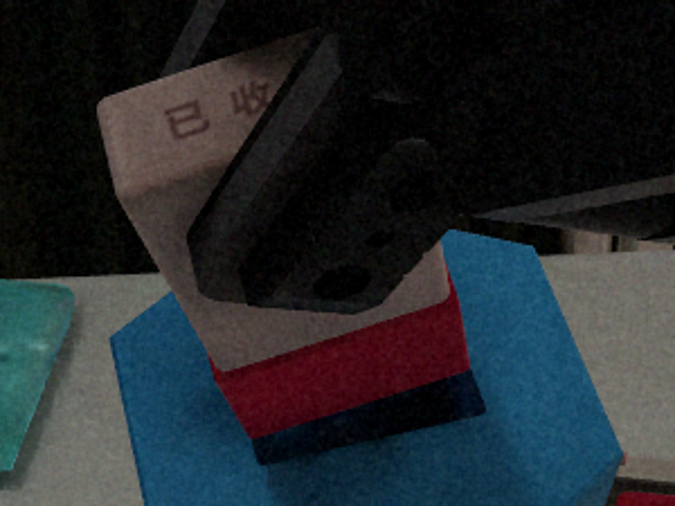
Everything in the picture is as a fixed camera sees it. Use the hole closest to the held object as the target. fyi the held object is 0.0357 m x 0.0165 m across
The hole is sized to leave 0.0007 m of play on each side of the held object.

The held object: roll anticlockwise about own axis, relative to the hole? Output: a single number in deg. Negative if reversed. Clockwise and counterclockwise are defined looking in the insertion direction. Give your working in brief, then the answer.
Across its leading end, its midline runs from (237, 395) to (456, 325)
Matched to the hole, that would run from (237, 396) to (456, 324)
So it's rolled about 0°
Final answer: 0
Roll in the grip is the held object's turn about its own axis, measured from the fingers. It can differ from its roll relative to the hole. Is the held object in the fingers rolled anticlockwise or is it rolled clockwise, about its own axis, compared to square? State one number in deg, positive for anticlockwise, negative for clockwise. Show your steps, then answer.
Across its leading end, its midline runs from (237, 395) to (456, 325)
Square in the fingers, that would run from (237, 394) to (456, 326)
So it's rolled about 1° anticlockwise
Final answer: +1
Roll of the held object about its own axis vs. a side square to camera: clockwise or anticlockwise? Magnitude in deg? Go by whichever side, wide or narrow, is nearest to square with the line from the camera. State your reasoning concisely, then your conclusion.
Across its leading end, its midline runs from (237, 395) to (456, 325)
Square to the camera, that would run from (238, 400) to (454, 320)
So it's rolled about 3° clockwise
Final answer: 3 degrees clockwise
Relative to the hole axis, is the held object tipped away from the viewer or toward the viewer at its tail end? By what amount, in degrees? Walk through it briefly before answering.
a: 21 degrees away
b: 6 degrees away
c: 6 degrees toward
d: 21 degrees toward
If it were straight, the held object would be seen about 34° from end-on
It's seen about 28° from end-on
Its tail end leans 34 - 28 = 6° toward the viewer, so its leading end points away from the viewer
Final answer: c
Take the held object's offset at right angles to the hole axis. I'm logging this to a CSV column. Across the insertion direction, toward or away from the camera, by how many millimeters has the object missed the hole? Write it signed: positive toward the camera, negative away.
-1.6
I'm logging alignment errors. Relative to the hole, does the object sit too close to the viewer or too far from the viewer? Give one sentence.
It sits too far from the viewer.
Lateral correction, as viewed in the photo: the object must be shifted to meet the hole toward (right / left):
Right
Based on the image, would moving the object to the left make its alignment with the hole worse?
Yes
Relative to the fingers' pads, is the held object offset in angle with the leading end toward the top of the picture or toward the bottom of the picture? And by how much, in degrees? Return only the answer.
0 degrees
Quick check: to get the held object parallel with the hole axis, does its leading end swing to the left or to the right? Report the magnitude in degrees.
9 degrees left
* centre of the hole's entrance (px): (359, 392)
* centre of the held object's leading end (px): (346, 360)
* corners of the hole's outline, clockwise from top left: (233, 372), (453, 323), (487, 413), (258, 466)
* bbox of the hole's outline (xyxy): [233, 323, 487, 466]
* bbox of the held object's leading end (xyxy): [225, 281, 472, 441]
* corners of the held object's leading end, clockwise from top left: (225, 351), (440, 281), (472, 370), (249, 441)
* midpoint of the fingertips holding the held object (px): (270, 173)
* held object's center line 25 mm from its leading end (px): (316, 280)
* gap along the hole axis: 6.9 mm
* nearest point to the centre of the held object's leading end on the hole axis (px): (359, 369)
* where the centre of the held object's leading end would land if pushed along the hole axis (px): (346, 384)
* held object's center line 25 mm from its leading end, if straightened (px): (346, 260)
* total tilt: 12 degrees
